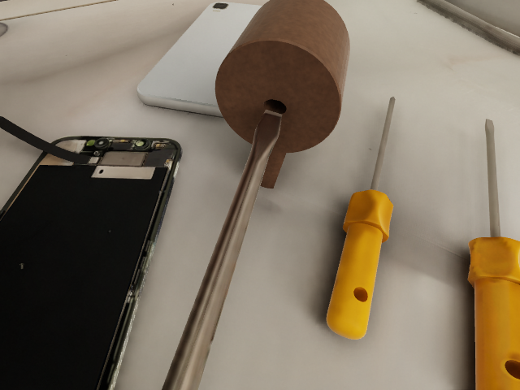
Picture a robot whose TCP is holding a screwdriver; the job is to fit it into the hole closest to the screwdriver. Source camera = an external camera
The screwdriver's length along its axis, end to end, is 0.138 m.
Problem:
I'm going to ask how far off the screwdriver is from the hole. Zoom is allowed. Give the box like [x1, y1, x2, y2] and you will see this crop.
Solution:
[220, 80, 330, 190]
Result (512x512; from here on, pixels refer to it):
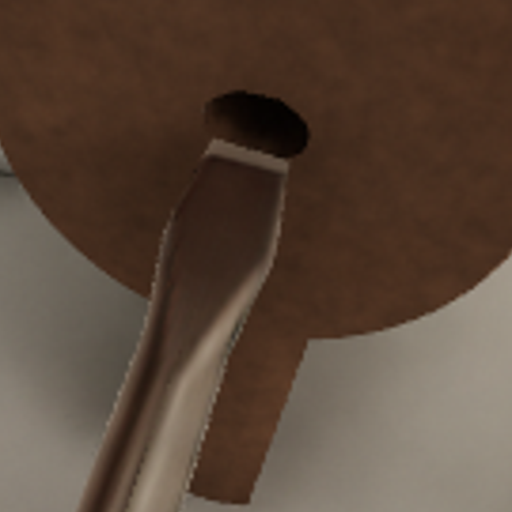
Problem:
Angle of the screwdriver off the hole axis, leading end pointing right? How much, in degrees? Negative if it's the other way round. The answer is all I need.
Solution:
-2
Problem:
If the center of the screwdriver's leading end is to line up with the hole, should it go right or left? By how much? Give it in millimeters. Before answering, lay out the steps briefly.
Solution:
Leading end at [250, 154], hole at [255, 127]
Gap along the axis ≈ 3.7 mm
Pushed straight in, it lands at [262, 123]
Its miss has a component of 5.4 px right
Scale that way ≈ 13.7 px/mm
Offset = 5.4 / 13.7 = 0.4 mm
Answer: 0.4 mm left
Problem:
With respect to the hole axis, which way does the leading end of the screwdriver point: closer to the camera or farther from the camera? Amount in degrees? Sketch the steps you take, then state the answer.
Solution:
If it were straight, the screwdriver would be seen about 39° from end-on
It's seen about 35° from end-on
Its rear end leans 39 - 35 = 4° closer to the camera, so its leading end points farther from the camera
Answer: 4 degrees farther
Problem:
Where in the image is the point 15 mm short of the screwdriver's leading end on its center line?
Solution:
[205, 286]
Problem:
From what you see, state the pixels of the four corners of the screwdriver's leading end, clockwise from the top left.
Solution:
[211, 136], [292, 160], [289, 172], [208, 148]
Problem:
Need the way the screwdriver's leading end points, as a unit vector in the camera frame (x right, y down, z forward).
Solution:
[0.22, -0.76, 0.61]
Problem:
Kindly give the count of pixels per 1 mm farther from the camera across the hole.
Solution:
11.3
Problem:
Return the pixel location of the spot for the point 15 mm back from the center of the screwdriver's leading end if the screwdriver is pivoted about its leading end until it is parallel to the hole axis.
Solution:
[194, 295]
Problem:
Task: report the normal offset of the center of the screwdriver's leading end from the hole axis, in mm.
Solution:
0.7
